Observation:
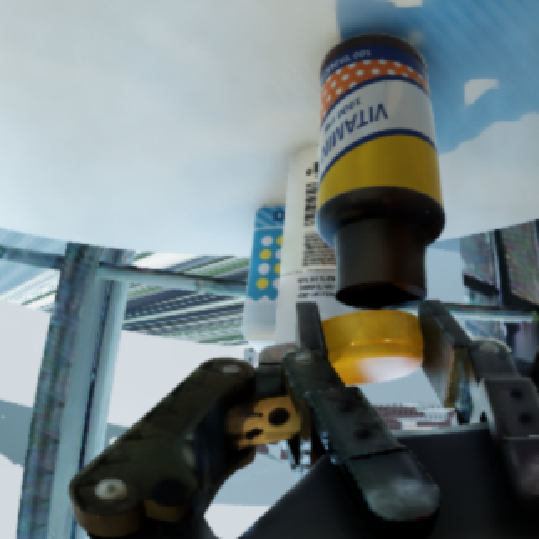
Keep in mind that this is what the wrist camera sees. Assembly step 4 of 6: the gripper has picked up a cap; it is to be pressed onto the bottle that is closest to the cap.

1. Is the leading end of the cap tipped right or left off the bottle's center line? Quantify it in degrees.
Left, 8°
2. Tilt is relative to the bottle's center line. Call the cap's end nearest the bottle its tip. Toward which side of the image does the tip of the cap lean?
Left
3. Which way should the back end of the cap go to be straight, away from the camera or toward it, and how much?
Away from the camera, 5 degrees.
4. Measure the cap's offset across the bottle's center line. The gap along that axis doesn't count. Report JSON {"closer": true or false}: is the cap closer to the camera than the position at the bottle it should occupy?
{"closer": false}
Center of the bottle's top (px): (381, 297)
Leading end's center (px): (364, 330)
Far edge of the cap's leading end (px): (365, 346)
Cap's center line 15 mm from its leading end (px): (368, 371)
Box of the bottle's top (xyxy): [334, 282, 426, 310]
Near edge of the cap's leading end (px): (363, 310)
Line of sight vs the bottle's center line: 72°
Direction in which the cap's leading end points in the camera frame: [-0.01, -0.84, 0.54]
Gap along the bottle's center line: 9.6 mm
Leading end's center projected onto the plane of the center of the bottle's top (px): (365, 304)
